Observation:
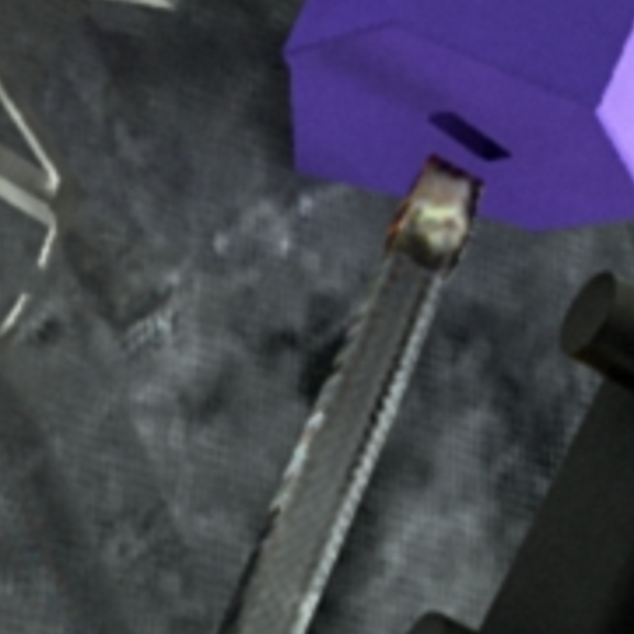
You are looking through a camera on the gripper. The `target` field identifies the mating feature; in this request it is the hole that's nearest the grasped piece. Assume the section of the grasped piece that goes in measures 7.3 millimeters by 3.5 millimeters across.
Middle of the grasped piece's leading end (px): (458, 167)
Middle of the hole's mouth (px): (468, 136)
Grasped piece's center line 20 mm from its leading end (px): (381, 348)
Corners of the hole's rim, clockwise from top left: (421, 116), (450, 110), (515, 156), (485, 162)
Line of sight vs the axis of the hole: 68°
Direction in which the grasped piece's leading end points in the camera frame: [0.39, -0.90, 0.21]
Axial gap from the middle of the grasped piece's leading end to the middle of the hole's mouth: 4.6 mm
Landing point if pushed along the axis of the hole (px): (476, 127)
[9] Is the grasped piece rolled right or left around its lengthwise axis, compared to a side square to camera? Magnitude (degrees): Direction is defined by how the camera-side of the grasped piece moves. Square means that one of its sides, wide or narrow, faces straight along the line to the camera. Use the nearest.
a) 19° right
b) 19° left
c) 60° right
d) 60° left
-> a
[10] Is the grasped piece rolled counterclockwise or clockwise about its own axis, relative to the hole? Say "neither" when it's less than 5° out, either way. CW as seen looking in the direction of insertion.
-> Counterclockwise
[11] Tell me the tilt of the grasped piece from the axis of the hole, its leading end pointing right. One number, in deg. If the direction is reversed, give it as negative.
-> -1
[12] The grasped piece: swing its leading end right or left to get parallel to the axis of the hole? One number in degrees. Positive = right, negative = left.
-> +1
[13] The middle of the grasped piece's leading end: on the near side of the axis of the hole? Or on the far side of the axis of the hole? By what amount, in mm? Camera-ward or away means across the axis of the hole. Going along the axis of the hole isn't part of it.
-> 3.0 mm to the near side
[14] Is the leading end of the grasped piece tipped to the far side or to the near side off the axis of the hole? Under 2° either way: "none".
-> none
